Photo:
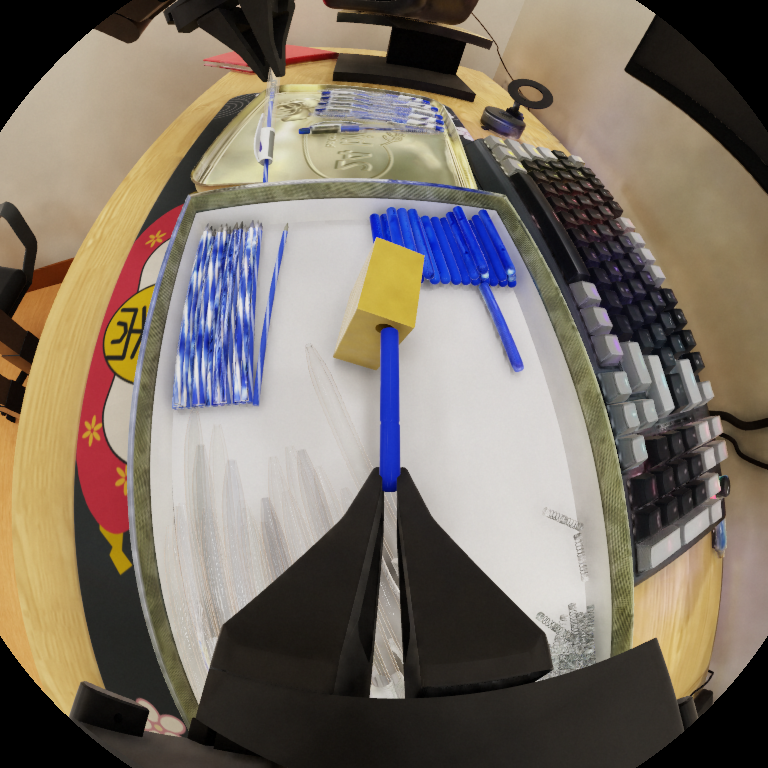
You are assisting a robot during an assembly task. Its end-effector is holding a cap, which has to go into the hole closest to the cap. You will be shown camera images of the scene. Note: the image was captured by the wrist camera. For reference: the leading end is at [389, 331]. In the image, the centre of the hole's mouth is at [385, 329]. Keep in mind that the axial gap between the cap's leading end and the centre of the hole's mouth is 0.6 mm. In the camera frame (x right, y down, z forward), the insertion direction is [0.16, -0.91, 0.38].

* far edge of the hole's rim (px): [384, 334]
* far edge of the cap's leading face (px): [388, 335]

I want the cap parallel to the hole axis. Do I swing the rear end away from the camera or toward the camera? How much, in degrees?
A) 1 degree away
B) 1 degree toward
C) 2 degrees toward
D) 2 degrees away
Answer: C

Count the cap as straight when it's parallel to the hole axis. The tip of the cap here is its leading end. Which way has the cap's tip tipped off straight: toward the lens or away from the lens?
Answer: Toward the lens, by 2°.
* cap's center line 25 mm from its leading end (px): [389, 397]
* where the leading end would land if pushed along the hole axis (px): [389, 330]

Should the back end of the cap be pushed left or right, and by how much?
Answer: Left, 10°

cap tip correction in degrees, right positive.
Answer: 10
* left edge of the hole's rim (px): [375, 327]
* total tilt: 10 degrees
